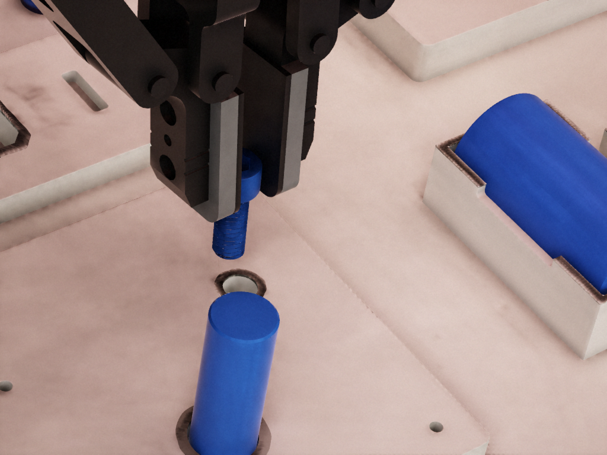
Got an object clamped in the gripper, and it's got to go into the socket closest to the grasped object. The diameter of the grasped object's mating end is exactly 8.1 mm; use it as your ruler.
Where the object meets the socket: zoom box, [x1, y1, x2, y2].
[160, 200, 290, 330]
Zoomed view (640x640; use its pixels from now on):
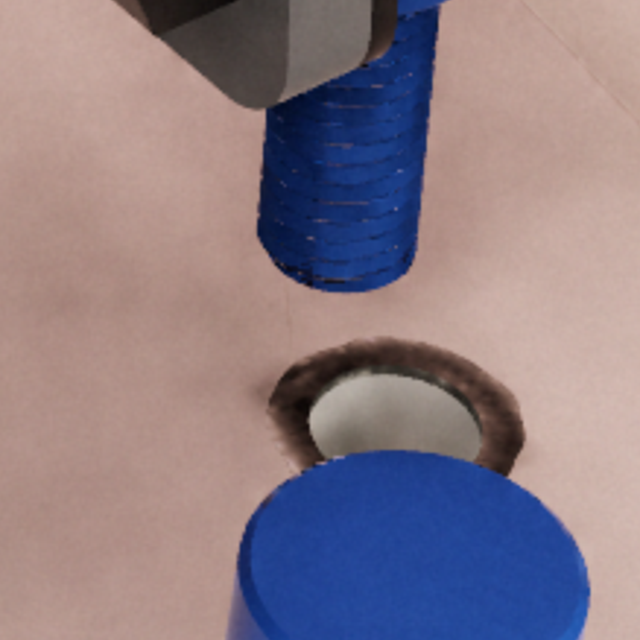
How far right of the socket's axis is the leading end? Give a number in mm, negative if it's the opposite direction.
-4.5
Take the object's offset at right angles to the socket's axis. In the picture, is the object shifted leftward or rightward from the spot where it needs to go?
It's shifted leftward.
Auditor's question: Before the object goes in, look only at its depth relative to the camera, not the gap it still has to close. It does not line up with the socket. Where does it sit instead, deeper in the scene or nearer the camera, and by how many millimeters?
Deeper in the scene, 5.6 mm
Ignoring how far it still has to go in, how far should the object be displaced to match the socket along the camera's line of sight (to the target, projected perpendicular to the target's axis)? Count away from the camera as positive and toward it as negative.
-5.6 mm
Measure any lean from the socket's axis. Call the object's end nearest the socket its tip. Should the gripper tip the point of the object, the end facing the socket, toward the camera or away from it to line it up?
Away from it
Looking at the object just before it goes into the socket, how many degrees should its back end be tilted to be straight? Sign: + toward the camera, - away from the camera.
+2°
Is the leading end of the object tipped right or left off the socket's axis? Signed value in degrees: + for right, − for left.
3
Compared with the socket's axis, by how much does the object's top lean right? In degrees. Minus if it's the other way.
-3
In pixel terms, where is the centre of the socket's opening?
(396,426)
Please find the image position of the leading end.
(336,241)
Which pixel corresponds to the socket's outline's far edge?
(406,365)
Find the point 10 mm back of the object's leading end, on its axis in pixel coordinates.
(349,91)
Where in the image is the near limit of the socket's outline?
(386,488)
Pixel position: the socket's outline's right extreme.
(483,441)
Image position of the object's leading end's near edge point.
(327,294)
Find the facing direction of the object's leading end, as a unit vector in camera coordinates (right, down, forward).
[-0.09, 0.75, 0.65]
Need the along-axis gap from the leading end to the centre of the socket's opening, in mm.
6.8 mm
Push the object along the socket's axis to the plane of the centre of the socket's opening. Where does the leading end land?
(321,335)
